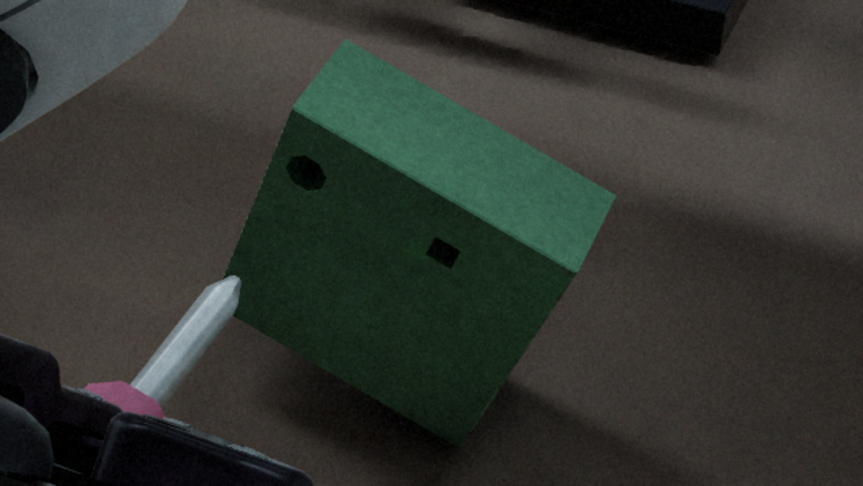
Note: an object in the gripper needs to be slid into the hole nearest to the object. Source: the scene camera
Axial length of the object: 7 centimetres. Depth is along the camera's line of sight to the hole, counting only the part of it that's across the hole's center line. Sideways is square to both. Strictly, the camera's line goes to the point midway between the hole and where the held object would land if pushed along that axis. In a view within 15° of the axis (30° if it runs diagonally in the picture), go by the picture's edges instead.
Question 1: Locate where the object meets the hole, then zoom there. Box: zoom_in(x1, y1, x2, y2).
zoom_in(120, 110, 410, 400)
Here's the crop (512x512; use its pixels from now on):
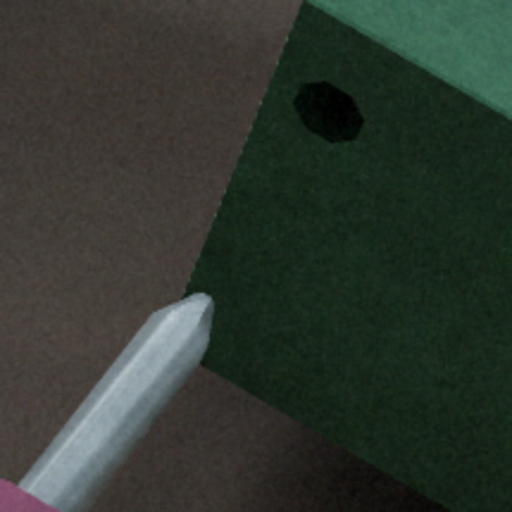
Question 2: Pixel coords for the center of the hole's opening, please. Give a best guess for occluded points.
(328, 112)
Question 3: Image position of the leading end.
(205, 300)
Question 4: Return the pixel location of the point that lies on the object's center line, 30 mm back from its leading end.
(76, 468)
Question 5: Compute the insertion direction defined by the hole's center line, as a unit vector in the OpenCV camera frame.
[0.38, -0.62, 0.69]
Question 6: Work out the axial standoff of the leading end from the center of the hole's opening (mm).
32.2 mm
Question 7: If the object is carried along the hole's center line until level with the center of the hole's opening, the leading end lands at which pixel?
(329, 130)
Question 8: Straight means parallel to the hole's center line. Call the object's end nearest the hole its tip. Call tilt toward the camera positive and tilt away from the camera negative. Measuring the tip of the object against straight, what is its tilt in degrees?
-4.3°
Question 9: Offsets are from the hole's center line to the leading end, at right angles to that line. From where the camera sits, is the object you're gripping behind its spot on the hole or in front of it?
Behind
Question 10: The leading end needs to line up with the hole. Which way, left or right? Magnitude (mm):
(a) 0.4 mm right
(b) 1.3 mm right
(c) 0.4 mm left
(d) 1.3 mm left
d
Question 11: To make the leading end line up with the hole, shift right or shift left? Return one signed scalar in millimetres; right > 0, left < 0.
-1.3
